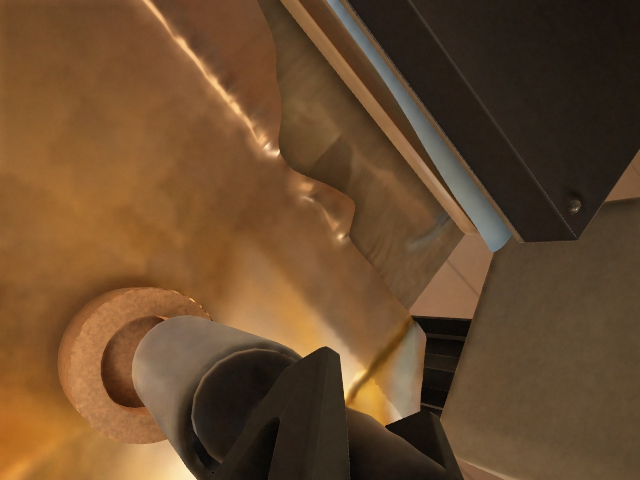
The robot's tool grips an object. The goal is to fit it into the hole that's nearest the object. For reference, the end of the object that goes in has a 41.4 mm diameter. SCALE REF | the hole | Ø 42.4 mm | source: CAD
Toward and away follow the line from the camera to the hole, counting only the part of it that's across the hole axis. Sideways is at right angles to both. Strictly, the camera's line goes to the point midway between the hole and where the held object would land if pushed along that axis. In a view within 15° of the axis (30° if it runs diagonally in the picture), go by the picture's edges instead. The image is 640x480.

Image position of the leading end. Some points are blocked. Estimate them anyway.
[183, 366]
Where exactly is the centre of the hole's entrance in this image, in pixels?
[151, 365]
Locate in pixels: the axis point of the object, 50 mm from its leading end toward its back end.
[215, 391]
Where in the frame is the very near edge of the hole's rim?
[105, 346]
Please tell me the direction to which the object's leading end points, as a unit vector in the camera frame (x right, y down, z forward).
[-0.41, 0.02, 0.91]
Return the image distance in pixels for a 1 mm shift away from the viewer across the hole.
2.3
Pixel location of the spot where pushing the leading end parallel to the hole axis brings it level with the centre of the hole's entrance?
[166, 360]
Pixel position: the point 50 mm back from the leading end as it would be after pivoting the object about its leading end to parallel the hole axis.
[227, 382]
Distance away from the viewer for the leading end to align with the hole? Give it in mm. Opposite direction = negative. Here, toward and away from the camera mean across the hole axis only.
-5.6
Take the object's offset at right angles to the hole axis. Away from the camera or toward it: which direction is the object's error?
Away from the camera.
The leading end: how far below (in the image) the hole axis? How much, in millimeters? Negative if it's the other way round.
-4.4
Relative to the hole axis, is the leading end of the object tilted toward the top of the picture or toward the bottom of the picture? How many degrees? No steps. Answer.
Up, 5°
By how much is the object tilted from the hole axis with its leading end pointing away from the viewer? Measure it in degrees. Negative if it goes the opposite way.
+3
